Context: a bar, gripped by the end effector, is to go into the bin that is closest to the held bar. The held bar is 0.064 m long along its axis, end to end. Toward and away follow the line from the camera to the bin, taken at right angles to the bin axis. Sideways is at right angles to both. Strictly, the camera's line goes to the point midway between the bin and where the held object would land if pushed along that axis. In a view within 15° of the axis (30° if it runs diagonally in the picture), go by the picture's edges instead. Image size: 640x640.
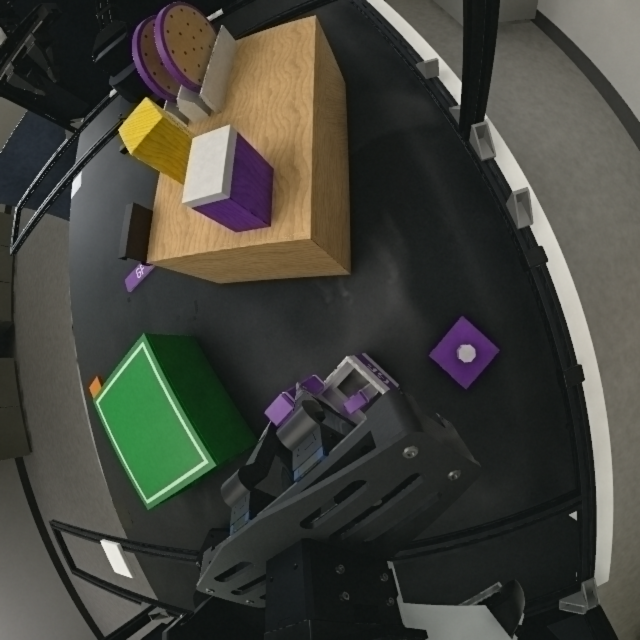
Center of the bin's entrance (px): (348, 399)
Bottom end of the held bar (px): (313, 387)
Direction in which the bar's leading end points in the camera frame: [0.31, -0.03, 0.95]

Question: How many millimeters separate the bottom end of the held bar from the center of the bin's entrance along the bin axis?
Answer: Hard to tell at this size: about 8 to 36 mm. A closer look would help.
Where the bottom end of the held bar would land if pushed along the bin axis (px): (319, 385)

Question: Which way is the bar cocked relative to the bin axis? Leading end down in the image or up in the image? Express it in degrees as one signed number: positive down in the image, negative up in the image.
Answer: -5

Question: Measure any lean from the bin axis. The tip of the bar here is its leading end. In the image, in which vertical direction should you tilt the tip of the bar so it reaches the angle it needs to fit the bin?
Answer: Down

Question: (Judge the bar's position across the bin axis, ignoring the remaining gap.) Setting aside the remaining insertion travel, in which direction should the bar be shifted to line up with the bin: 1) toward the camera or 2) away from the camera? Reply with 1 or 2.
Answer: 1

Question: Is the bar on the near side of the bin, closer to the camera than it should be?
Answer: No

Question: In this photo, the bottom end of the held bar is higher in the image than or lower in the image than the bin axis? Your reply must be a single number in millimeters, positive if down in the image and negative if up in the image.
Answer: -21.4

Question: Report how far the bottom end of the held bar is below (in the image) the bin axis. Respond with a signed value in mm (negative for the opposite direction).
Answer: -21.4
